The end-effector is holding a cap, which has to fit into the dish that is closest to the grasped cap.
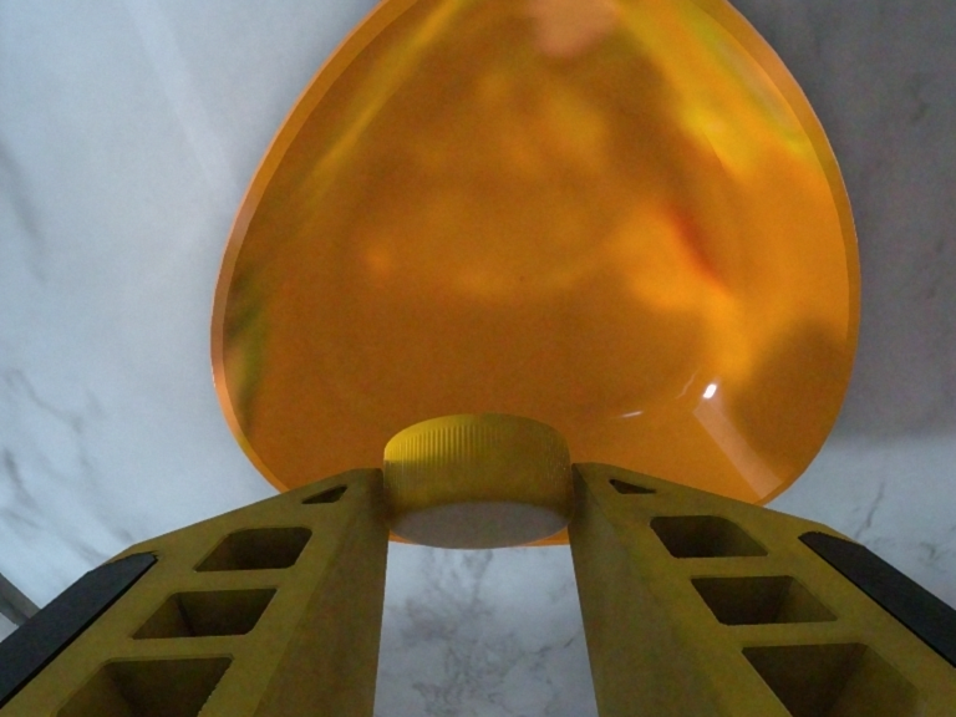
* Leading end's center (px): (477,454)
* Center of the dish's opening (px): (547,366)
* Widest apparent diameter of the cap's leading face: 185 px
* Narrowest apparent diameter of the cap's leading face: 73 px
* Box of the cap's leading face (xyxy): [384, 412, 569, 486]
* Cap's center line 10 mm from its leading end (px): (479,514)
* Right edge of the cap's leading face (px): (569,447)
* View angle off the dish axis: 36°
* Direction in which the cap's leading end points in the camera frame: [-0.03, -0.84, 0.54]
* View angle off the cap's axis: 67°
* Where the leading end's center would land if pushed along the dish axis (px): (476,423)
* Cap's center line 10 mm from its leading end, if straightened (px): (478,500)
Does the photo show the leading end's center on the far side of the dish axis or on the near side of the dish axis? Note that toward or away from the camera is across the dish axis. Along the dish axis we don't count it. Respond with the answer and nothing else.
Far side
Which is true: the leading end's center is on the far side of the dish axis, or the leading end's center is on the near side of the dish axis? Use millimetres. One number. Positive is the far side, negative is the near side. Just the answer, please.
11
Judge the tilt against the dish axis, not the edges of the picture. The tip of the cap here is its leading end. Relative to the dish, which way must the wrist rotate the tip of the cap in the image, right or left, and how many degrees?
Left, 2 degrees
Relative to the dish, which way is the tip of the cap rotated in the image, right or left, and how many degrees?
Right, 2 degrees
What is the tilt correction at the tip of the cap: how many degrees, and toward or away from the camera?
23° away from the camera
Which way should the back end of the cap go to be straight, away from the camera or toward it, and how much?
Toward the camera, 23 degrees.
